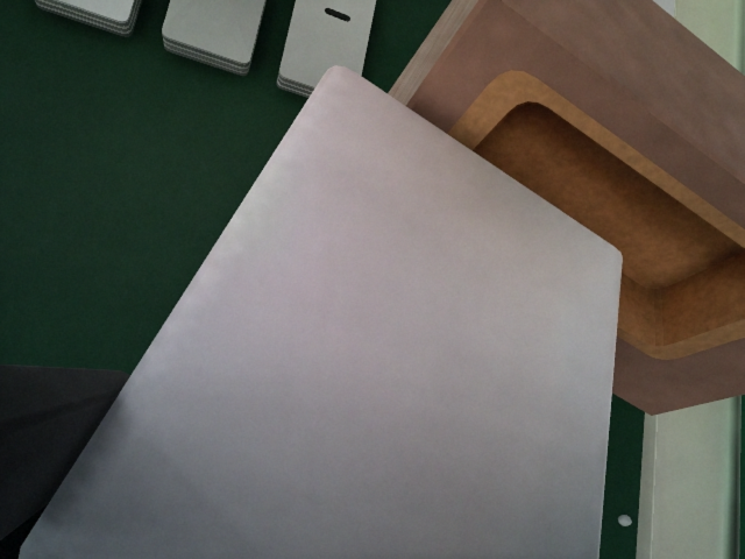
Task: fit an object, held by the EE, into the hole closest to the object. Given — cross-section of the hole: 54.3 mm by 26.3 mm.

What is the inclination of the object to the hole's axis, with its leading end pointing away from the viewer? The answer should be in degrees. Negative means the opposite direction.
-4
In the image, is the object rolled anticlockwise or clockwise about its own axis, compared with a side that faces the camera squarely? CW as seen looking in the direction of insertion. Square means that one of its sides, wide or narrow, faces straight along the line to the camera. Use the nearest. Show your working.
Across its leading end, its midline runs from (303, 117) to (569, 286)
Square to the camera, that would run from (295, 159) to (606, 259)
So it's rolled about 21° clockwise
Answer: Clockwise
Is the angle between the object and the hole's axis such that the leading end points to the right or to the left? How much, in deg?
Right, 2°
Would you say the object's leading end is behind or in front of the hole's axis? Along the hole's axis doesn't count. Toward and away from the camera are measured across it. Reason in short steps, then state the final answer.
Leading end at (446, 207), hole at (603, 247)
Gap along the axis ≈ 1.3 mm
Pushed straight in, it lands at (447, 202)
Its miss has a component of 23.6 px toward the viewer
Scale that way ≈ 4.41 px/mm
Offset = 23.6 / 4.41 = 5.4 mm
Answer: In front
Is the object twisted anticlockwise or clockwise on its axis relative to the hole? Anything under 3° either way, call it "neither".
neither
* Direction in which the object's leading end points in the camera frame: [0.32, -0.80, 0.51]
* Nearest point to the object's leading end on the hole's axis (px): (603, 253)
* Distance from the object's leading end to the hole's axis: 25.9 mm
